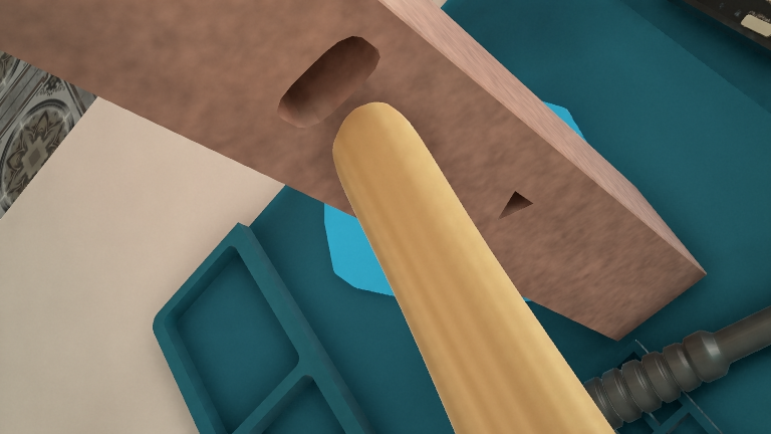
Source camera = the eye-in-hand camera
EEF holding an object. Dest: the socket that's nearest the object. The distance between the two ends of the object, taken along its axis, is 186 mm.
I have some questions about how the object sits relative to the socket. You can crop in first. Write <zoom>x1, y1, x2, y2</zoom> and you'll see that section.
<zoom>210, 30, 590, 410</zoom>
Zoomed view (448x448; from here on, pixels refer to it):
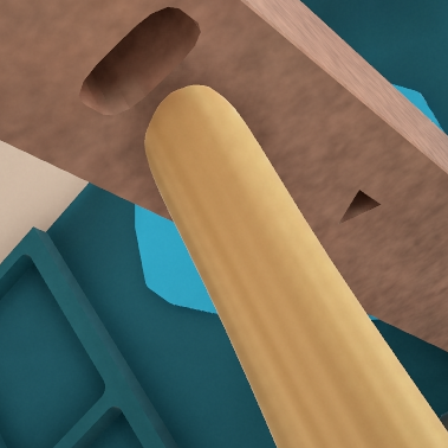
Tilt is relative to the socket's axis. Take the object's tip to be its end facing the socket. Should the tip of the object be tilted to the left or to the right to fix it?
The tip should be tilted to the left.
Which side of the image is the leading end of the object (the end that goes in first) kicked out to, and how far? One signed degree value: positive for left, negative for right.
-2°
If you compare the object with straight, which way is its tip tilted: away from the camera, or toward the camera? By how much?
Away from the camera, 7 degrees
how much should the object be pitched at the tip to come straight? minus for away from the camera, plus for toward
+7°
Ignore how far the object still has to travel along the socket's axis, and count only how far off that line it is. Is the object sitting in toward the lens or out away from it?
out
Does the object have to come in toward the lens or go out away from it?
in
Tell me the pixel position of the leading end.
(172, 103)
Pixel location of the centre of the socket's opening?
(139, 63)
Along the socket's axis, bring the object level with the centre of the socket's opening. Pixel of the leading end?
(156, 76)
